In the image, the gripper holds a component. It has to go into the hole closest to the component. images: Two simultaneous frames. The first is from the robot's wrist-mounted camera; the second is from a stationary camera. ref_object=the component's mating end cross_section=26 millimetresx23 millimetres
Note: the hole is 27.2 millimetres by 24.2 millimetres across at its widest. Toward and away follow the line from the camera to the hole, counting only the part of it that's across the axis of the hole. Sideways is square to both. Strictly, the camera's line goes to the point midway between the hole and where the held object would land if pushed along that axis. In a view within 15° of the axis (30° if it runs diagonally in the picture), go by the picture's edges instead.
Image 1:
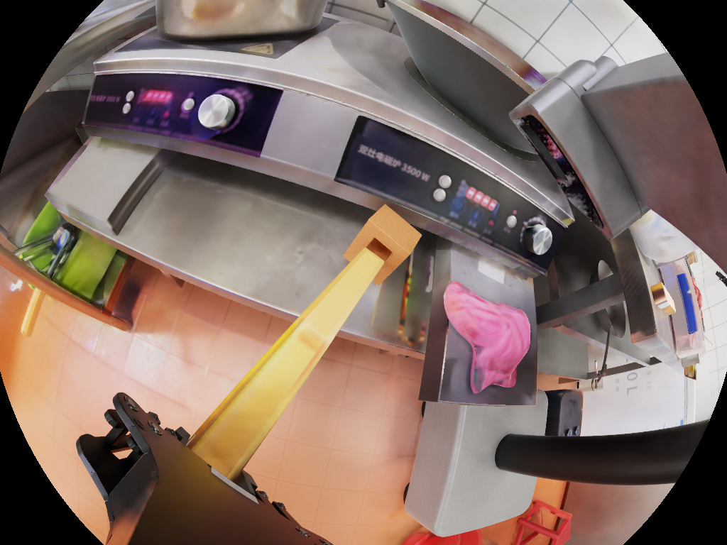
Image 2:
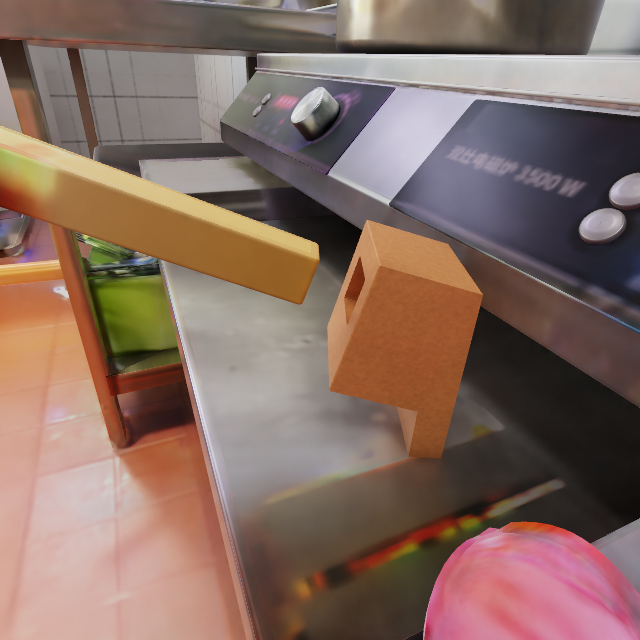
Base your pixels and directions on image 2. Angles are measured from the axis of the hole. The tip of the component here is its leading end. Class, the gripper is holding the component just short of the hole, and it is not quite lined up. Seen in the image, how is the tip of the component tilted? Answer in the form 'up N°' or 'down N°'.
down 4°
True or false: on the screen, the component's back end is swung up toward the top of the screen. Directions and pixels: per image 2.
True
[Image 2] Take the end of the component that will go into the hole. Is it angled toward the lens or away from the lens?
Away from the lens
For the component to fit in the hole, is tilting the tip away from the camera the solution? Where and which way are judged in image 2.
No
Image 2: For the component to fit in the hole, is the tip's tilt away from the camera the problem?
Yes
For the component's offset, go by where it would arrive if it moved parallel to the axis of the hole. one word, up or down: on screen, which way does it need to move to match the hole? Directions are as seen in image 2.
down
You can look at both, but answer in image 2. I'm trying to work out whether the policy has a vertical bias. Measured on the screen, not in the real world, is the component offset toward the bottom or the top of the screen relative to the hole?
Top
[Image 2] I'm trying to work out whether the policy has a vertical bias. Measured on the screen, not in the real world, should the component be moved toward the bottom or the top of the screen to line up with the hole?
Bottom
